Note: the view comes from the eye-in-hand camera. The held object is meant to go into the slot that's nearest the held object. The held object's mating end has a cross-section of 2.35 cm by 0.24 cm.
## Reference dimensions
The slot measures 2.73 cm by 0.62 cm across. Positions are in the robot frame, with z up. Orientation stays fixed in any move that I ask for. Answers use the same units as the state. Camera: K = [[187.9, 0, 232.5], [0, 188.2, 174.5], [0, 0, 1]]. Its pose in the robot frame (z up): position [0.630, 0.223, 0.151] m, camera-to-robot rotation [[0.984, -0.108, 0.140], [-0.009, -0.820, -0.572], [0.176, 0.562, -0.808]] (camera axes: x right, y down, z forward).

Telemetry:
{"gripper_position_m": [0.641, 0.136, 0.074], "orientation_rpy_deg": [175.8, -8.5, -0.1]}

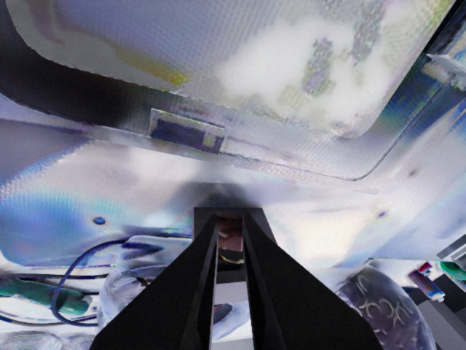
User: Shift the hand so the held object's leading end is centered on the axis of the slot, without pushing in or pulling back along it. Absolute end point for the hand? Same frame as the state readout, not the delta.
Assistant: [0.636, 0.137, 0.076]
